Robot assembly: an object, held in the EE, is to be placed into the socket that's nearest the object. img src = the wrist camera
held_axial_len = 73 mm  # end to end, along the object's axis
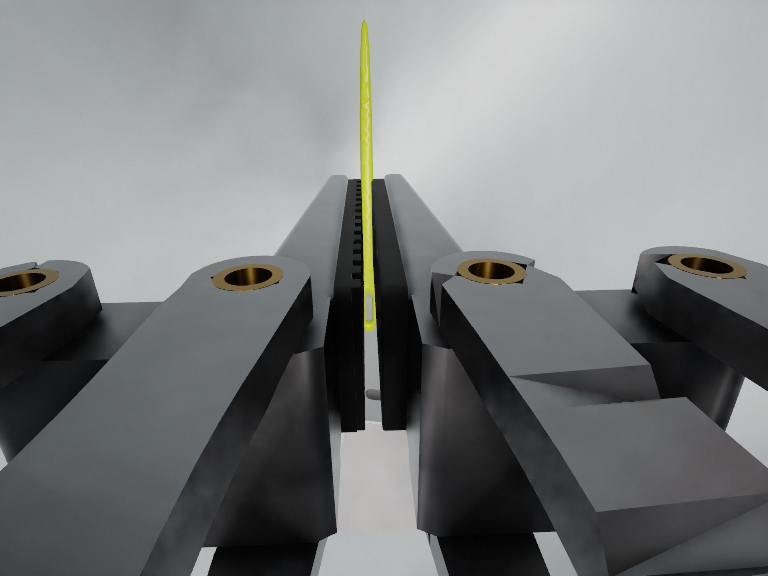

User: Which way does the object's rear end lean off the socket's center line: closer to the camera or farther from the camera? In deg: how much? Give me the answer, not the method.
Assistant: closer, 1.3°
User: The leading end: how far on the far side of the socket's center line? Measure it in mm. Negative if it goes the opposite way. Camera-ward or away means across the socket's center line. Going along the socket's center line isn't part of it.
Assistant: 2.1
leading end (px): [369, 331]
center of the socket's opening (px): [376, 394]
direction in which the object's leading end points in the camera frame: [0.00, 0.88, 0.47]
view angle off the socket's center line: 49.6°
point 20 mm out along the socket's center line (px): [389, 337]
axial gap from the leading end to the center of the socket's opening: 19.0 mm
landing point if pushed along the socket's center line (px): [357, 385]
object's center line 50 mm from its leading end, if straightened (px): [409, 144]
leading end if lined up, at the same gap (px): [389, 340]
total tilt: 11.0°
